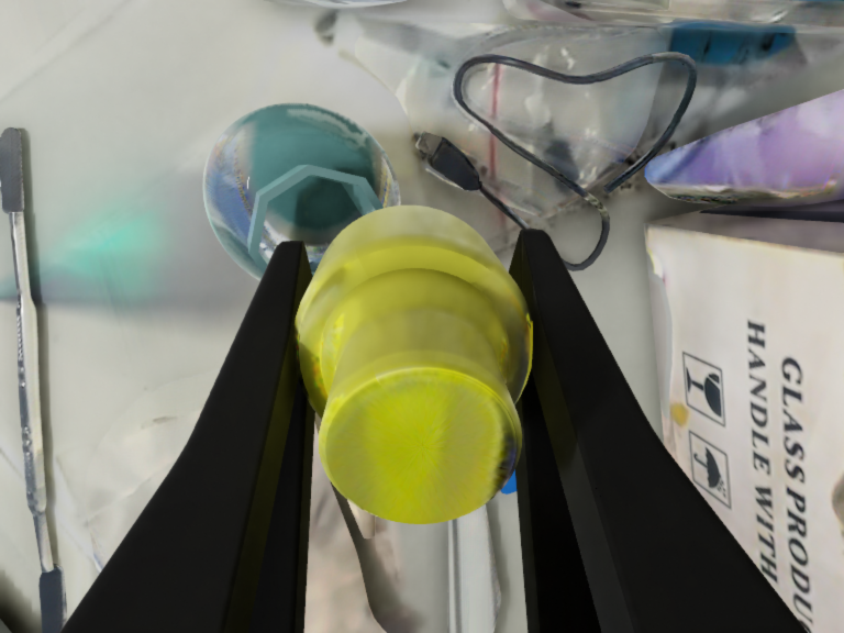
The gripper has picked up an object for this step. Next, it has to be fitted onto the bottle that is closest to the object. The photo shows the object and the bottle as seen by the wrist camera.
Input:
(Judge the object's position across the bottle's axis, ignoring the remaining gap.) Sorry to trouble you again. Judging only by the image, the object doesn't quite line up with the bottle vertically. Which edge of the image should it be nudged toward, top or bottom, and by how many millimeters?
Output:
Top, 8.2 mm

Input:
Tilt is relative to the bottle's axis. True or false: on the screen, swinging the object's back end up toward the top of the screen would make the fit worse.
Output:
False

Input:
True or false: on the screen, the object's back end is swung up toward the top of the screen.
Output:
False

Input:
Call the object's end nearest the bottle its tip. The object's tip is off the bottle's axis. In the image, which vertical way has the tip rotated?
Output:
Up

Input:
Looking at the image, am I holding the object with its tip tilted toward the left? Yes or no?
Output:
No

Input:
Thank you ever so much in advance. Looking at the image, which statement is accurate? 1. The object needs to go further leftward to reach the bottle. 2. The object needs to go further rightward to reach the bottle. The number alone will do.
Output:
1
